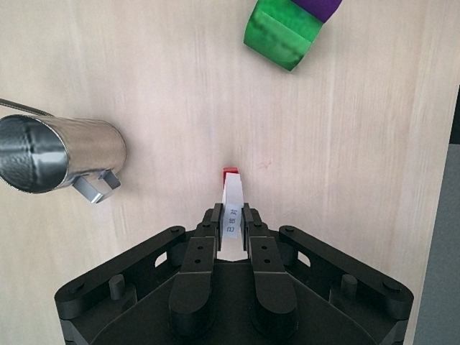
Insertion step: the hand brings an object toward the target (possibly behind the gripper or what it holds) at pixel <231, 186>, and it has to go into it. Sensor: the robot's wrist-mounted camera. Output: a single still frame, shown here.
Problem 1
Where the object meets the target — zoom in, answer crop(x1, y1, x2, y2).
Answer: crop(170, 150, 270, 250)
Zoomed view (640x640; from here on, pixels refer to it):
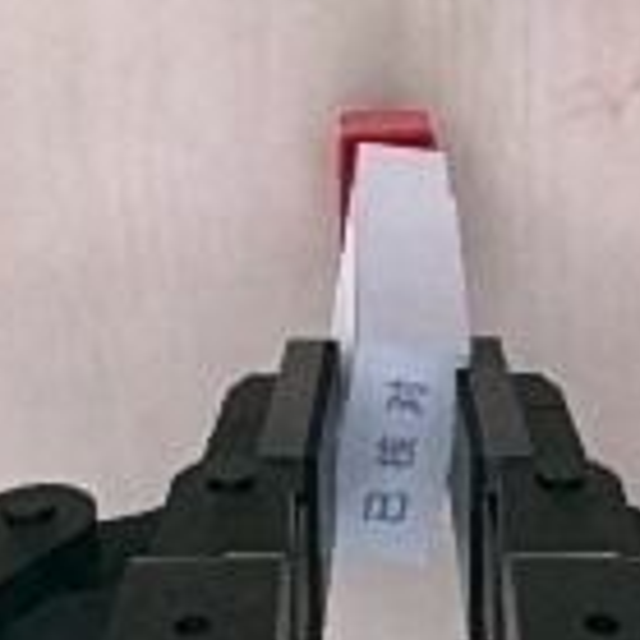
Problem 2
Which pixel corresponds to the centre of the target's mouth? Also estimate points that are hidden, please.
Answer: (389, 232)
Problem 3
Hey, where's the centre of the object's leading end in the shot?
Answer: (387, 236)
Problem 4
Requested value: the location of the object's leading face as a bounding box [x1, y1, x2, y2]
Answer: [333, 141, 445, 325]
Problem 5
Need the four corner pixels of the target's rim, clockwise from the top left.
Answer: (342, 137), (431, 135), (434, 323), (348, 326)
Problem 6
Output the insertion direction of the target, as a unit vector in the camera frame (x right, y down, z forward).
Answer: [-0.01, -0.20, 0.98]
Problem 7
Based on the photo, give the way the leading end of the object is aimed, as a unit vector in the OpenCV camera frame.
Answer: [-0.01, -0.38, 0.92]
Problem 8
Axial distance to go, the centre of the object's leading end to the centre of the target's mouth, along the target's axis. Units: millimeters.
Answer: Hard to tell from this far: probably 0 to 10 mm. A closer look would settle it.
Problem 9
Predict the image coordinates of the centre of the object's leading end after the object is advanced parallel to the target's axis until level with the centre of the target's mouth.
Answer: (387, 230)
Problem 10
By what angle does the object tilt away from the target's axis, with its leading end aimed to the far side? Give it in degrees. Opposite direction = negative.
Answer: -11.0
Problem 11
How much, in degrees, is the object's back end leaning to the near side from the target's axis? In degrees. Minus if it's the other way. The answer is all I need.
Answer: -11.0
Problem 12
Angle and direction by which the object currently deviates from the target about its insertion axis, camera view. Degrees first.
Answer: 9.2° clockwise
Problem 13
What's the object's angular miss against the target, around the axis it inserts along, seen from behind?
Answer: 9.2 degrees clockwise
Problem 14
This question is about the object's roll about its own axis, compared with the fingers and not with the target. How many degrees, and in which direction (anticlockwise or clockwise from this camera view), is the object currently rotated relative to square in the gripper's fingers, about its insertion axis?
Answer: 8.5°, clockwise
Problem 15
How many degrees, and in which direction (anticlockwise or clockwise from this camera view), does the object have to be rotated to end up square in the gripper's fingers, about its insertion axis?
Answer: 8.5°, anticlockwise
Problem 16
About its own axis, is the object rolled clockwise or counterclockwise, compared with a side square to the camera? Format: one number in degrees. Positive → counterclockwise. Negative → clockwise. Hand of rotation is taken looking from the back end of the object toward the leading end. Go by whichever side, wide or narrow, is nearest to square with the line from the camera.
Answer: -9.5
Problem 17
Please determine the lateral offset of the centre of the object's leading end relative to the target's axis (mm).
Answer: 1
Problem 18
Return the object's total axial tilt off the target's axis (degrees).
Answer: 11.0
